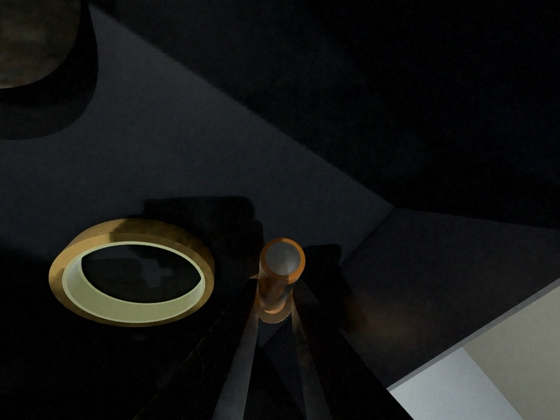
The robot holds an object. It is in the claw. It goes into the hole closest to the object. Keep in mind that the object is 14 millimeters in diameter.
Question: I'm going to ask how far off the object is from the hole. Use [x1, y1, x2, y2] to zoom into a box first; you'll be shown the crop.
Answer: [230, 240, 330, 340]
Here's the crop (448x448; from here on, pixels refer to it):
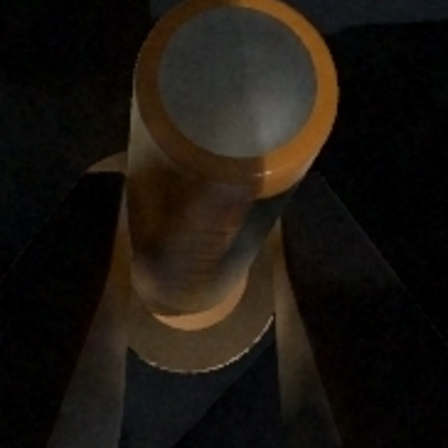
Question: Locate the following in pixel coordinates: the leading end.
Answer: (184, 249)
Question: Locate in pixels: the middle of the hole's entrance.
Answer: (191, 265)
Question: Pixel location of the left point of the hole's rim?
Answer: (133, 265)
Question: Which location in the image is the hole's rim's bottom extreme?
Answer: (190, 329)
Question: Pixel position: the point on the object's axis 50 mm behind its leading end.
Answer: (237, 79)
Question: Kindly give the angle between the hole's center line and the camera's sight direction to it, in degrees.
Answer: 6 degrees
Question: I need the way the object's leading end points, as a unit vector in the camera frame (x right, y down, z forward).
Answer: [-0.11, 0.58, 0.81]
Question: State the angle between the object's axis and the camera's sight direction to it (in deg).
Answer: 13 degrees
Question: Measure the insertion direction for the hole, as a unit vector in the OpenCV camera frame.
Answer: [-0.14, 0.40, 0.91]
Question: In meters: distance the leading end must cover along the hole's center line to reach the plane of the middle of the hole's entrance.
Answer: Can't tell exactly from nearly end-on: roughly 0.0130 to 0.0270 m. A side view would help.
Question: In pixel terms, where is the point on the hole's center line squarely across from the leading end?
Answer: (208, 265)
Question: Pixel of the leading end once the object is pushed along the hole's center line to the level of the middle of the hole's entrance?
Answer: (170, 251)
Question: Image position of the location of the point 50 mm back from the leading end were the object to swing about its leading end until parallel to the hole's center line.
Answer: (262, 237)
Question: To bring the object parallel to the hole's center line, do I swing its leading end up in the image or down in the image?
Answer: Up
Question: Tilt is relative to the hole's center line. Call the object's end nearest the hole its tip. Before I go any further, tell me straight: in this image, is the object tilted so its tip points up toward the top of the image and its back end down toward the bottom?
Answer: No
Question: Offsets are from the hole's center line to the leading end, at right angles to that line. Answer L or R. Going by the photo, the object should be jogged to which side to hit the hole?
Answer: R
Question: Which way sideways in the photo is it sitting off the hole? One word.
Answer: left
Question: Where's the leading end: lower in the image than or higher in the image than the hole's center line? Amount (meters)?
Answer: Higher, 0.0016 m
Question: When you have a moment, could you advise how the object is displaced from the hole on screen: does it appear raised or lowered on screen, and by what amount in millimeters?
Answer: Raised, 1.6 mm
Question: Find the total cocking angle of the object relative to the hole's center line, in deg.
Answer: 12 degrees
